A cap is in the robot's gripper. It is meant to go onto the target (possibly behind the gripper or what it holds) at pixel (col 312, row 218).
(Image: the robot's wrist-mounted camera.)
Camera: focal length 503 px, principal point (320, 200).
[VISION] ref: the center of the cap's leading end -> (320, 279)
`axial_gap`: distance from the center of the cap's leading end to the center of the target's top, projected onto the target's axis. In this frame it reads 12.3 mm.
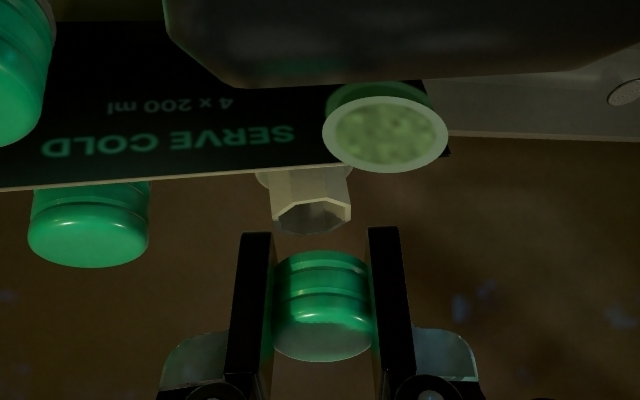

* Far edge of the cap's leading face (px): (323, 304)
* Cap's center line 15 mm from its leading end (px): (322, 334)
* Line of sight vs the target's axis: 63.1 degrees
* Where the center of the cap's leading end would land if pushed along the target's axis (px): (314, 234)
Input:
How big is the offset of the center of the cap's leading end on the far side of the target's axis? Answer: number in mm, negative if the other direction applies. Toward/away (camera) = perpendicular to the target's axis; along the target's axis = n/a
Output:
9.4
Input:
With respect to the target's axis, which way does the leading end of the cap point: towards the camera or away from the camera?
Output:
Away
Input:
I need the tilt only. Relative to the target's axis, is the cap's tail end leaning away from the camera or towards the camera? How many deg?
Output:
Towards, 12.6 degrees
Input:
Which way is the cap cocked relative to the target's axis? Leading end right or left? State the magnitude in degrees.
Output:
Right, 6.1 degrees
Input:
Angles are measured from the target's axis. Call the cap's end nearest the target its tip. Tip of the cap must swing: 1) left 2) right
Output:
1
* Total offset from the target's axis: 9.4 mm
